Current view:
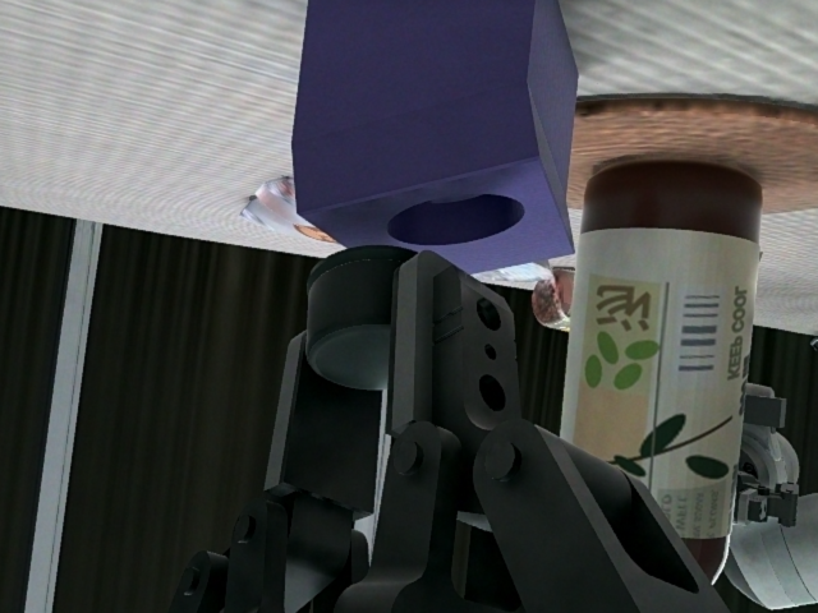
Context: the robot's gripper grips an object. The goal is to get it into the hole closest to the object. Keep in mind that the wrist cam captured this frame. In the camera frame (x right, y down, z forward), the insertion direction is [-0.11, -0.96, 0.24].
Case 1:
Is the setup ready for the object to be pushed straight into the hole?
No. Tilt the object's tail end 3° to the right and 19° further from the camera, pivoting on its leading end. Move the object 18.5 mm to the right and 1.9 mm further from the camera. Then push it straight in.
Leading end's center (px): (377, 287)
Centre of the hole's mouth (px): (455, 221)
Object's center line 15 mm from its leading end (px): (377, 348)
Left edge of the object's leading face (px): (308, 292)
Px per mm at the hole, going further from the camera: 1.6
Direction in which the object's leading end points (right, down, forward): [-0.03, -0.84, 0.54]
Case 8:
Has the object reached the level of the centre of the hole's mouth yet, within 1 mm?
No
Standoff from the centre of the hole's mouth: 13.2 mm
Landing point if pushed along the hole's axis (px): (371, 229)
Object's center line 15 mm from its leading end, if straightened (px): (384, 356)
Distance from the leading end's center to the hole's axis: 18.6 mm
